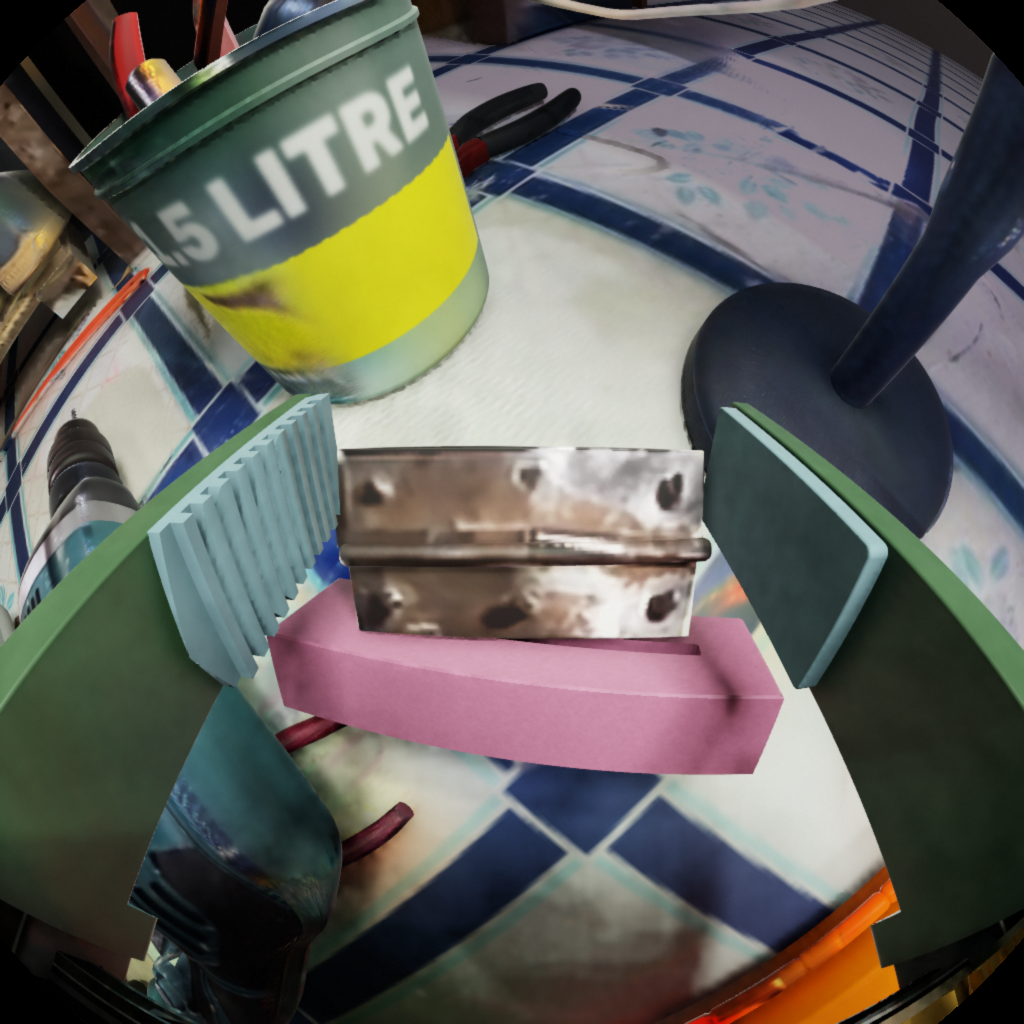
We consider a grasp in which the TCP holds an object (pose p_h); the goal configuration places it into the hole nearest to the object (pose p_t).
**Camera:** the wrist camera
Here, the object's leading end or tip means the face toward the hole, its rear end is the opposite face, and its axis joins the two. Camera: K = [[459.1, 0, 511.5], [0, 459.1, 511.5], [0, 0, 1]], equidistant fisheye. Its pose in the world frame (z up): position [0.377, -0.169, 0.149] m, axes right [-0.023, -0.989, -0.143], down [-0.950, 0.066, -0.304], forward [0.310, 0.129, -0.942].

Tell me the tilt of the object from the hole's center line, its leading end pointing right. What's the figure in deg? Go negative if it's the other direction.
0

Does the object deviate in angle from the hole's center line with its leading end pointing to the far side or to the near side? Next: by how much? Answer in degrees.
1 degree to the near side

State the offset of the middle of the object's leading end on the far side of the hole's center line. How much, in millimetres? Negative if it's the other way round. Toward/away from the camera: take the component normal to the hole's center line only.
-2.6

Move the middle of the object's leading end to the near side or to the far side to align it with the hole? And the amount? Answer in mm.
2.6 mm to the far side

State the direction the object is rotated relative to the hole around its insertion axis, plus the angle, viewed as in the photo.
counterclockwise, 10°

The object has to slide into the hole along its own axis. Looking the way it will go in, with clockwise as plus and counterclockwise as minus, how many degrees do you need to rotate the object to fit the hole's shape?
+10°

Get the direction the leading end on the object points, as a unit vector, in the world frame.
[-0.84, 0.12, -0.53]

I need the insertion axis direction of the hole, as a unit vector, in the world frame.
[-0.83, 0.13, -0.54]

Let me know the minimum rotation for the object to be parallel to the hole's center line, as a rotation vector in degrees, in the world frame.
[0, -1, 0]

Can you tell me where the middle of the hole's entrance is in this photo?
(526, 635)

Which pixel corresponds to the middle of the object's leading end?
(525, 638)

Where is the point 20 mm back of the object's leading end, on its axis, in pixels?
(529, 547)

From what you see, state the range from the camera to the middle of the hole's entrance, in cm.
9.9 cm

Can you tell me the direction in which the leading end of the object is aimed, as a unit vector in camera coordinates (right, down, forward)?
[-0.03, 0.97, 0.25]

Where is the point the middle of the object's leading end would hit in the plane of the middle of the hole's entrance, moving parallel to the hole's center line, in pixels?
(525, 642)

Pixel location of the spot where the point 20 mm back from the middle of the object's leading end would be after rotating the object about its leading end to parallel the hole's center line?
(529, 548)
